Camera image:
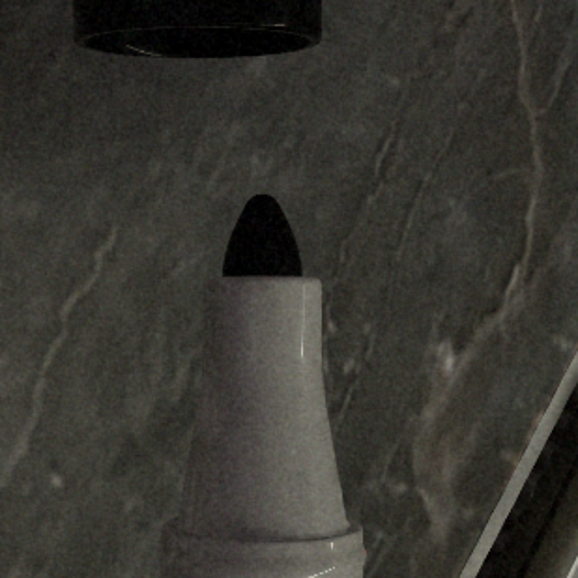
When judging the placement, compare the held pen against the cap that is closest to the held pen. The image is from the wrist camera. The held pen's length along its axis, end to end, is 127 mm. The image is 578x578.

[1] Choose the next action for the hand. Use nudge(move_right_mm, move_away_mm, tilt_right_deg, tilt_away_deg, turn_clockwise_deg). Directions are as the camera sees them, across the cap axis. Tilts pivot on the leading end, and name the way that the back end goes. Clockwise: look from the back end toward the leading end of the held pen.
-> nudge(-3.7, 0.0, 0, 4, 0)
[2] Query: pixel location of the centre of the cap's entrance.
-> (197, 44)
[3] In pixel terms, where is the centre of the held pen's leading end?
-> (262, 193)
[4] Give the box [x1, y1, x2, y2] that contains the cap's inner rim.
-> [89, 28, 305, 57]
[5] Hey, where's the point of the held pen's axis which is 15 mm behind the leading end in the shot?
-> (261, 451)
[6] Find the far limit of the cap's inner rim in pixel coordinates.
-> (199, 57)
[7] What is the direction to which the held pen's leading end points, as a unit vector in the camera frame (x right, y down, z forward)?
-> [0.00, -1.00, -0.10]
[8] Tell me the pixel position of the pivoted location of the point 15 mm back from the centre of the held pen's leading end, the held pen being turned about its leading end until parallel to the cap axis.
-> (261, 449)
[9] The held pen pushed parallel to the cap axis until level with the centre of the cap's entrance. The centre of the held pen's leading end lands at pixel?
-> (263, 43)
